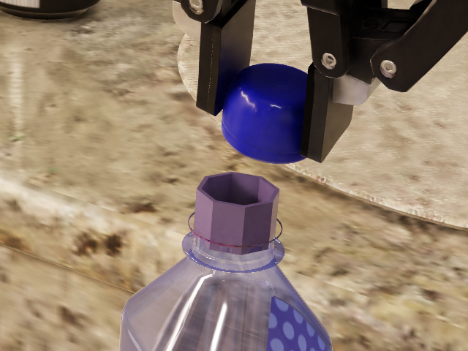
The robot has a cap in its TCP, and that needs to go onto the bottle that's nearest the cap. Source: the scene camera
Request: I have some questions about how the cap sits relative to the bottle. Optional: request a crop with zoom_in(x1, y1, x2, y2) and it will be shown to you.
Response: zoom_in(110, 30, 340, 260)
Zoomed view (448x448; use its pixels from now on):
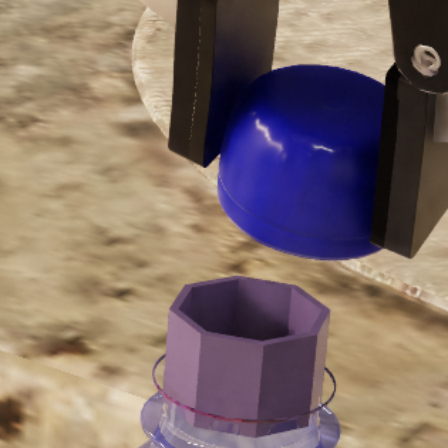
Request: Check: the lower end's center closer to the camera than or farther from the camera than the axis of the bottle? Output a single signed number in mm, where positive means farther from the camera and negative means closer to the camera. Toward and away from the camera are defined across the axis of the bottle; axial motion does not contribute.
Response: 6
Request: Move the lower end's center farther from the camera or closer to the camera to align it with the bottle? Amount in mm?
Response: 6 mm closer
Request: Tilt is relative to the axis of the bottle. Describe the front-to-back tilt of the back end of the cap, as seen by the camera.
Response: Leaning toward the camera
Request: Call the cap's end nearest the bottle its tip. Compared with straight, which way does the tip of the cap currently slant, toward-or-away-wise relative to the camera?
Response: Away from the camera
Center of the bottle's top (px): (250, 309)
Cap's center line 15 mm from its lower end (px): (326, 132)
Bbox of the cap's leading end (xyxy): [215, 159, 402, 263]
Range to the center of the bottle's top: 48.1 cm
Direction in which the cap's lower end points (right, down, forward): [-0.17, 0.82, 0.54]
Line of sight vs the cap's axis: 59°
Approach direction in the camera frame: [-0.08, 0.91, 0.41]
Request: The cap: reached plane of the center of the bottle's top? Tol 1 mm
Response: No
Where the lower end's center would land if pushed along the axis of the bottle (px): (301, 299)
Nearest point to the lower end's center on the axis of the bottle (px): (258, 219)
